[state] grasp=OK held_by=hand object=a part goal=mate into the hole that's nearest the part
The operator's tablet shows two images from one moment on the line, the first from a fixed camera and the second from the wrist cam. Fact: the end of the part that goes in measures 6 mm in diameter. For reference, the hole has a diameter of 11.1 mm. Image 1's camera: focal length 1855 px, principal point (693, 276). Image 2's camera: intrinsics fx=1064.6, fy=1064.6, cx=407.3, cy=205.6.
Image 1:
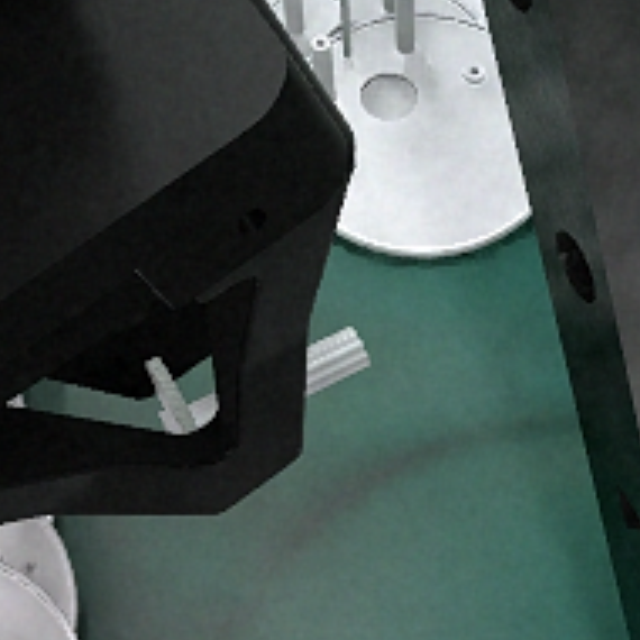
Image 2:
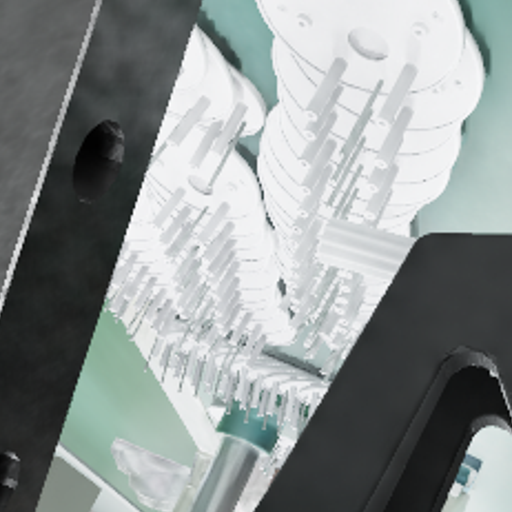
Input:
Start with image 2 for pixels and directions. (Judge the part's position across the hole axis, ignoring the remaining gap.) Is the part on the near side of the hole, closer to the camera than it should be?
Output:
No
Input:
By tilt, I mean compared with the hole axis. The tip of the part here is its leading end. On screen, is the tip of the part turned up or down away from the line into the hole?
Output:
down
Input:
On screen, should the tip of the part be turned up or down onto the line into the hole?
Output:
up
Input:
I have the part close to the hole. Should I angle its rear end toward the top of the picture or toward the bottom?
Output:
Bottom
